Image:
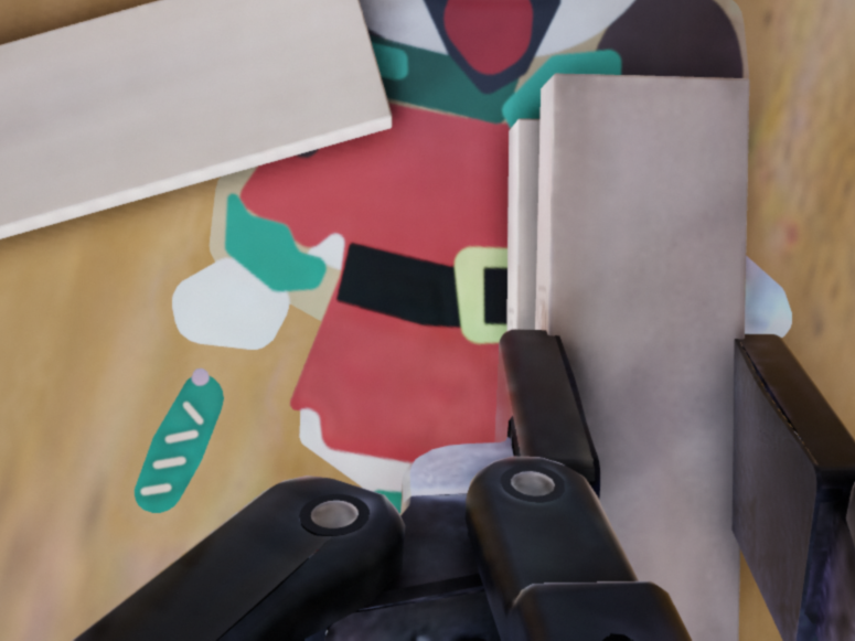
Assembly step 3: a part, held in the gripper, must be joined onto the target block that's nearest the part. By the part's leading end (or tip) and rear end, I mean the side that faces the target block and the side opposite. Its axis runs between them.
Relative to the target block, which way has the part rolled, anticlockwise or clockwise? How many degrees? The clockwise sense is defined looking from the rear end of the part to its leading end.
Clockwise, 1°

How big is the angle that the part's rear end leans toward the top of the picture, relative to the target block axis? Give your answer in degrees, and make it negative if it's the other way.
-1

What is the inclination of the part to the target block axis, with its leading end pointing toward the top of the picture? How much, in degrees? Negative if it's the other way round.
1

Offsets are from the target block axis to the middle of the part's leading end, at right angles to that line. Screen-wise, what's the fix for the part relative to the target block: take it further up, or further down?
Take it further down on the screen.

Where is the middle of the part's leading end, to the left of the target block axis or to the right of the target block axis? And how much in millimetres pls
Right, 2 mm

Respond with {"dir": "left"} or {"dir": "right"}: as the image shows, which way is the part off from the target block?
{"dir": "right"}
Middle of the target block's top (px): (604, 399)
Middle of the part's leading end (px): (624, 377)
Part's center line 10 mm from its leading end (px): (639, 385)
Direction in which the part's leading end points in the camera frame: [0.00, 0.02, 1.00]
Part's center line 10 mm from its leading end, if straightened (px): (638, 383)
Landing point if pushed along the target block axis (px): (620, 375)
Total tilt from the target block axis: 1°
